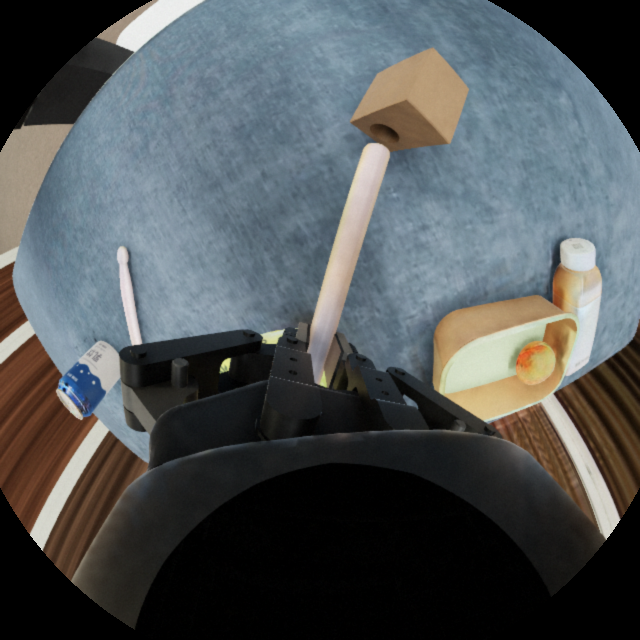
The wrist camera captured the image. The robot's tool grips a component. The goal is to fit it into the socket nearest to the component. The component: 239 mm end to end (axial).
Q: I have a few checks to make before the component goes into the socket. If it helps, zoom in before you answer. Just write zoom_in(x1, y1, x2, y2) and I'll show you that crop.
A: zoom_in(310, 80, 460, 230)
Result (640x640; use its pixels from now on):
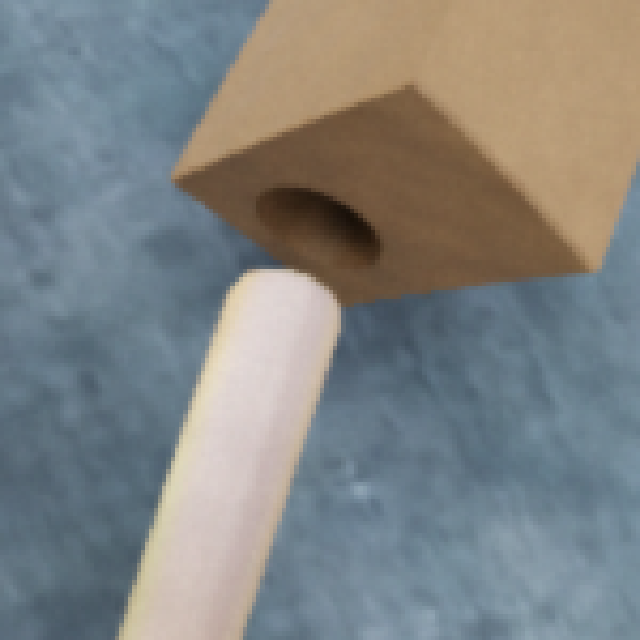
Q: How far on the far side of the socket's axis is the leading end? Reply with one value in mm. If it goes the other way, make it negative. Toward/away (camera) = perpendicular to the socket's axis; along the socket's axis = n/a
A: 3.4
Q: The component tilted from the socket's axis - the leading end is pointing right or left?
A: left
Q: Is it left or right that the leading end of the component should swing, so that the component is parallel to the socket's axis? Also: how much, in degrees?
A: right, 8°
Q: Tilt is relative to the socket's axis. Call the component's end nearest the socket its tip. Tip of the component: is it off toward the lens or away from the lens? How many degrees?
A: Toward the lens, 4°
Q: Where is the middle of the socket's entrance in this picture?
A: [318, 228]
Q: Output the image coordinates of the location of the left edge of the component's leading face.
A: [244, 269]
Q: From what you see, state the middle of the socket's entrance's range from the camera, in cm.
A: 15.2 cm
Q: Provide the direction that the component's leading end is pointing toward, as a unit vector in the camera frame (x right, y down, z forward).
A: [0.28, -0.91, -0.30]
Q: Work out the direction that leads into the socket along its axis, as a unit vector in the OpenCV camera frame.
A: [0.40, -0.88, -0.23]
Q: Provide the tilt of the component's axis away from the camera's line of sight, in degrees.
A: 66°
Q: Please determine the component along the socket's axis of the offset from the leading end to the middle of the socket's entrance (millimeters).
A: 8.2 mm
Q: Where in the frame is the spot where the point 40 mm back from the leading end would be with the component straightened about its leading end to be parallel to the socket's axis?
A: [173, 535]
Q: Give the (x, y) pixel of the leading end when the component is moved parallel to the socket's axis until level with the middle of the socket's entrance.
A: [314, 239]
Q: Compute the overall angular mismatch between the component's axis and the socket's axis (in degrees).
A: 9°
